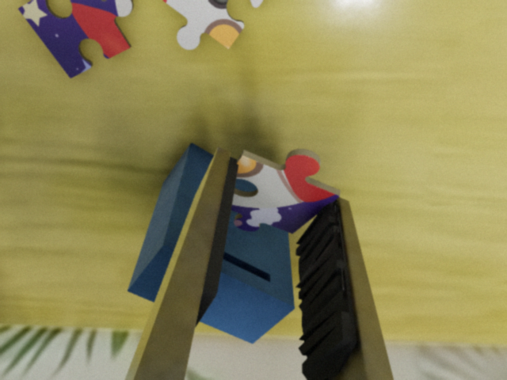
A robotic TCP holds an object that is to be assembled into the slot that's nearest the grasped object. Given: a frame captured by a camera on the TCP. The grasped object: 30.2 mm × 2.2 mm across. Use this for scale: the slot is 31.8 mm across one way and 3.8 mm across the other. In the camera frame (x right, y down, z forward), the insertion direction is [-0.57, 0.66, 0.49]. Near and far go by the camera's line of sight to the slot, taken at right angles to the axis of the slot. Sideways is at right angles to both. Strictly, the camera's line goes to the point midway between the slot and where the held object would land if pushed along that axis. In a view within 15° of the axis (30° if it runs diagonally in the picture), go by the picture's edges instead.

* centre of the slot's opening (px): (235, 261)
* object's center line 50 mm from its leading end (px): (308, 156)
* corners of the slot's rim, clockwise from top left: (198, 239), (270, 274), (270, 282), (197, 246)
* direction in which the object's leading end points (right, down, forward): [-0.36, 0.44, 0.82]
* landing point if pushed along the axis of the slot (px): (223, 248)
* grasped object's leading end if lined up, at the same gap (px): (255, 240)
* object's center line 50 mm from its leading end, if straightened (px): (336, 123)
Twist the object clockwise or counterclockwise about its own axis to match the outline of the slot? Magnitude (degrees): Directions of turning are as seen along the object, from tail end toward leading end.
0 deg
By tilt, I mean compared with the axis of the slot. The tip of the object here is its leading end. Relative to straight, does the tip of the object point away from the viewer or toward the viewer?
away
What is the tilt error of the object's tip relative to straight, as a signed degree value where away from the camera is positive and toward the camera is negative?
+26°
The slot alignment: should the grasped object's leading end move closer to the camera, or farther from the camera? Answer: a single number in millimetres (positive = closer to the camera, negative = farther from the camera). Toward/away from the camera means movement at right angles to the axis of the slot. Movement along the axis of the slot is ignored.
0.7
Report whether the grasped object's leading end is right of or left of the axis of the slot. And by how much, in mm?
left, 6.5 mm
